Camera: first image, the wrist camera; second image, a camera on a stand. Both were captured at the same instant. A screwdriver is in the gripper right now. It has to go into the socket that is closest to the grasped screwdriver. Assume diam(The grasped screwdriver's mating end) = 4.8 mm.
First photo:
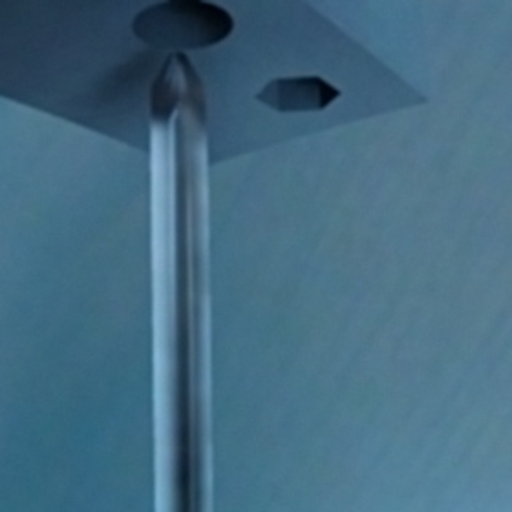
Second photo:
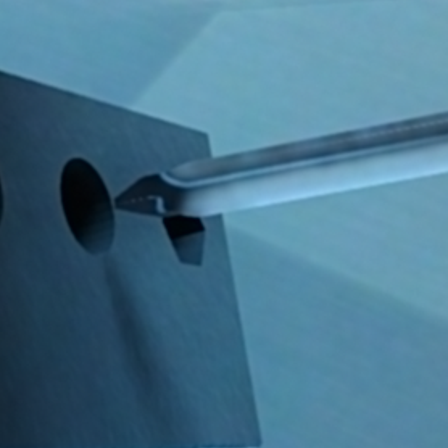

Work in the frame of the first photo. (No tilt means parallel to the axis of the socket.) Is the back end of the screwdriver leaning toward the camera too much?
No

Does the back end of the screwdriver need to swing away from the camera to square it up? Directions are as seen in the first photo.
No
